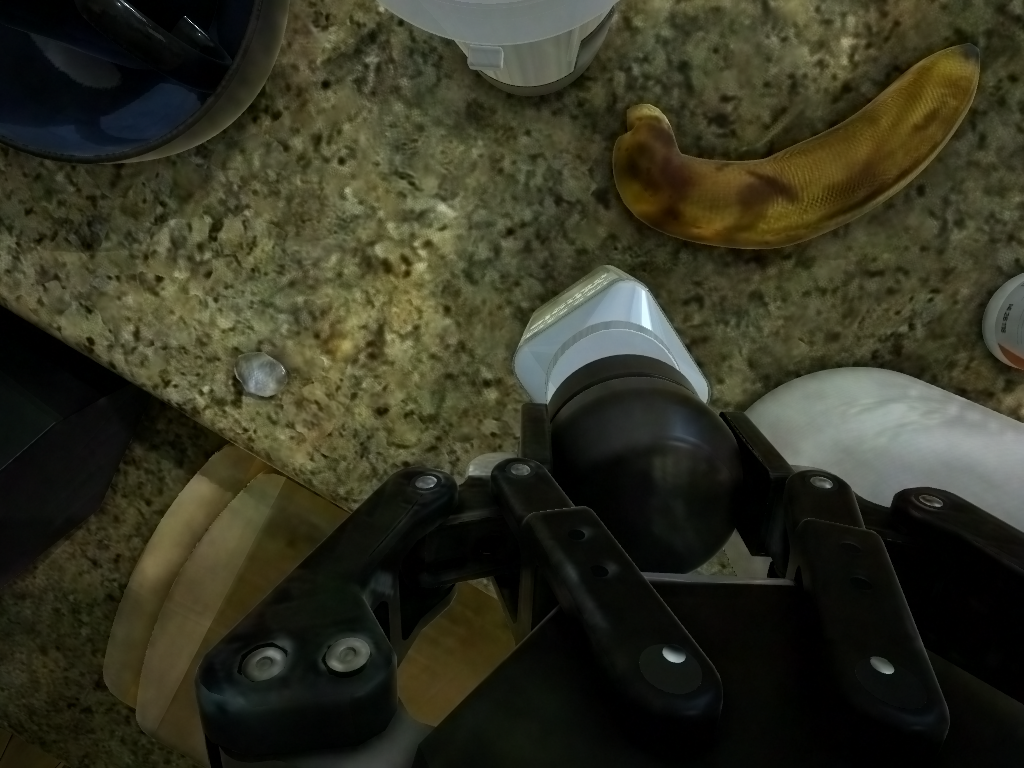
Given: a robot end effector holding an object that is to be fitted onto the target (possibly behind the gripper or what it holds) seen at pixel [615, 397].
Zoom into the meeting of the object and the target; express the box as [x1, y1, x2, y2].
[460, 260, 740, 540]
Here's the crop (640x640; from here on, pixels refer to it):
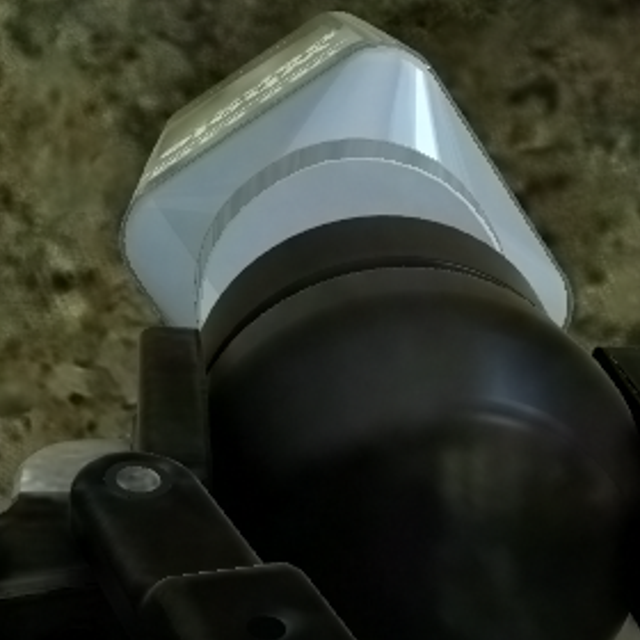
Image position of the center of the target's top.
(354, 314)
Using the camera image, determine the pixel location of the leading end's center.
(370, 380)
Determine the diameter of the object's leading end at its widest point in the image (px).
366 px
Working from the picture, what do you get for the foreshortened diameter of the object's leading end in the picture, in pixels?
312 px
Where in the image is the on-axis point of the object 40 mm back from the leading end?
(426, 576)
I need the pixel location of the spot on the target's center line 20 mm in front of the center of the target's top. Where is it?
(367, 357)
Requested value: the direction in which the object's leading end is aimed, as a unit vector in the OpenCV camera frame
[0.02, -0.45, 0.89]
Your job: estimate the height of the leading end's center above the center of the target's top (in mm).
7 mm
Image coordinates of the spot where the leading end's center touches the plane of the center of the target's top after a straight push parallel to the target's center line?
(366, 365)
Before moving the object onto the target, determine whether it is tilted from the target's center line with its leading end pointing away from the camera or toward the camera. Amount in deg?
toward, 14 degrees
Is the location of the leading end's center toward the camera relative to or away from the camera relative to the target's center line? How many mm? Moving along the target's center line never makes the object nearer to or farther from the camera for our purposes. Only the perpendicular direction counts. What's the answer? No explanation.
away, 7 mm
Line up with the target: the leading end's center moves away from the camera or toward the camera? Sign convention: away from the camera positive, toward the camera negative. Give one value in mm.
-7
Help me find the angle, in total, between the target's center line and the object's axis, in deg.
14 degrees
